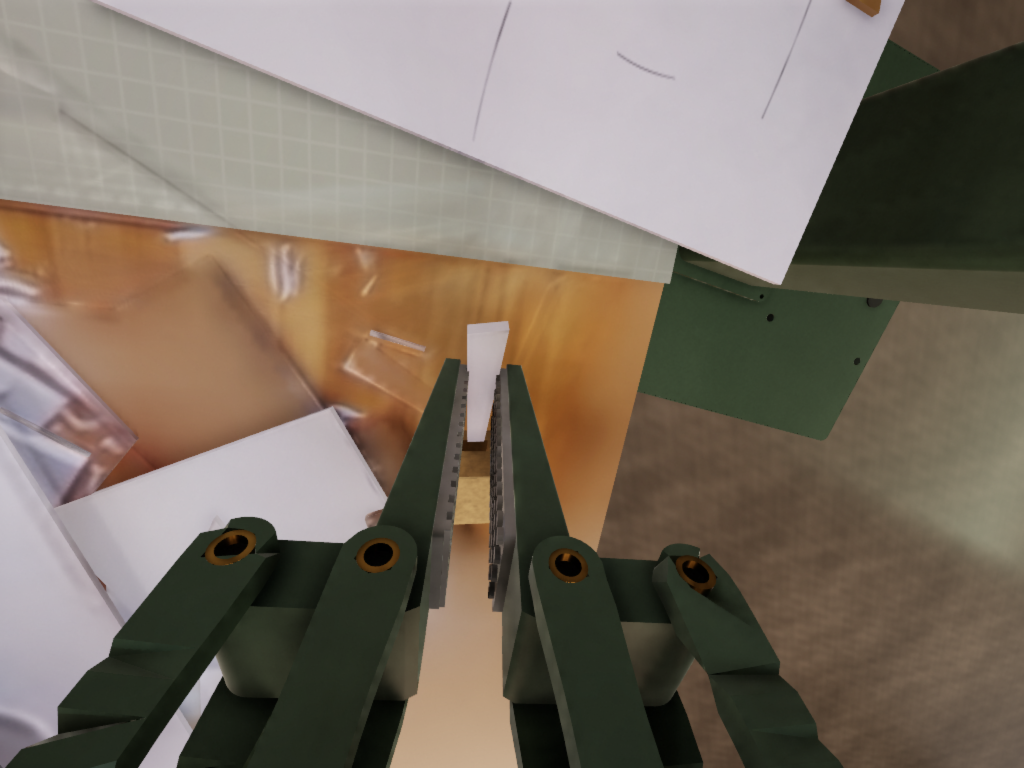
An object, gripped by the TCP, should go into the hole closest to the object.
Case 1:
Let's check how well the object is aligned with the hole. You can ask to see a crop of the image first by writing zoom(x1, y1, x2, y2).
zoom(400, 360, 510, 470)
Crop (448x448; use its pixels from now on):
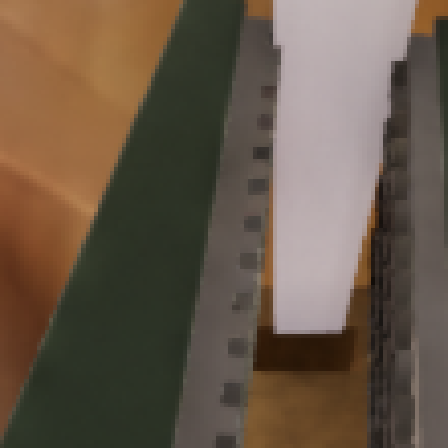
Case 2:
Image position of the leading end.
[308, 316]
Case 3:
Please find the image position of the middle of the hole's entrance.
[305, 349]
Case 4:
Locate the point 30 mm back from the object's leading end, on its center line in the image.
[328, 106]
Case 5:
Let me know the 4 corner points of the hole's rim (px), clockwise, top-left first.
[249, 326], [357, 326], [362, 371], [251, 372]
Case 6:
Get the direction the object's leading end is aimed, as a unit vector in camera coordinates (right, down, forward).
[-0.12, 0.66, 0.74]
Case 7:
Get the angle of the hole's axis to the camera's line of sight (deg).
44°
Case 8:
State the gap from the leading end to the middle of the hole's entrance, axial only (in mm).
5 mm
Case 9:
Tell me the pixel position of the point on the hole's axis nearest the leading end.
[309, 314]
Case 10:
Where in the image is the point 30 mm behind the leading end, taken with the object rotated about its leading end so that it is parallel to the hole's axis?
[336, 61]
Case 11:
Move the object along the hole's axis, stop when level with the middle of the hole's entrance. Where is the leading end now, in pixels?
[304, 351]
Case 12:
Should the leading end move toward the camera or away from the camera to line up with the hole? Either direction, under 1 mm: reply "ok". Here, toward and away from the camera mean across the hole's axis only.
ok
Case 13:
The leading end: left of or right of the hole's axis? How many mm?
0 mm
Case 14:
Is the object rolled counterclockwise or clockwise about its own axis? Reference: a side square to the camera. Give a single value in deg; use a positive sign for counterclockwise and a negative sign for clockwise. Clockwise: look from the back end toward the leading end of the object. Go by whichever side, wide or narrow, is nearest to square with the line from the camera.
6
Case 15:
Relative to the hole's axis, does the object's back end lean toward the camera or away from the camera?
toward
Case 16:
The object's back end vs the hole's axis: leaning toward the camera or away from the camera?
toward
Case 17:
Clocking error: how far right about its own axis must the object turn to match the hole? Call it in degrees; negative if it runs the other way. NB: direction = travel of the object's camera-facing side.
2
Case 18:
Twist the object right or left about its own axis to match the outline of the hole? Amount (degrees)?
right, 2°
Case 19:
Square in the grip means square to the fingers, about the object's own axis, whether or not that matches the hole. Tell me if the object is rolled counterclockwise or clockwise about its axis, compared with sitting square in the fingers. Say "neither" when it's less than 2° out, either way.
counterclockwise
